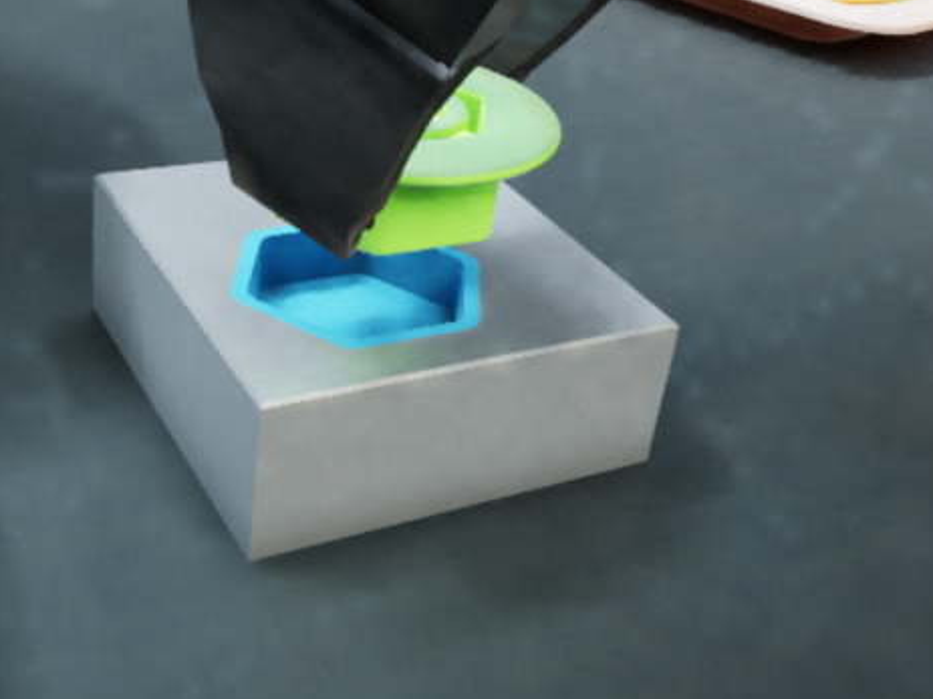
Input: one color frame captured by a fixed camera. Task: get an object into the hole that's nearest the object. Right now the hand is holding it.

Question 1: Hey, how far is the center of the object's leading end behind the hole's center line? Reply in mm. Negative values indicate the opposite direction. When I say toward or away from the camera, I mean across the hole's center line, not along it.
-2.8
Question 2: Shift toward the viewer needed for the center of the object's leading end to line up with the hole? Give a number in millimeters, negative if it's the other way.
-2.8
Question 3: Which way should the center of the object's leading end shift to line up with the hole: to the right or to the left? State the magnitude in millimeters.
Left, 1.7 mm
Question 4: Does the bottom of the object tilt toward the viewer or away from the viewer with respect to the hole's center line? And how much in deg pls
Toward, 1°
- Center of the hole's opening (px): (359, 276)
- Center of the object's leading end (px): (382, 202)
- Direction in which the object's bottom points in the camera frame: [-0.12, 0.87, 0.47]
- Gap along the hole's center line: 11.4 mm
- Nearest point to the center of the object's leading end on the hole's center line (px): (369, 190)
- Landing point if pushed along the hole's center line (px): (372, 290)
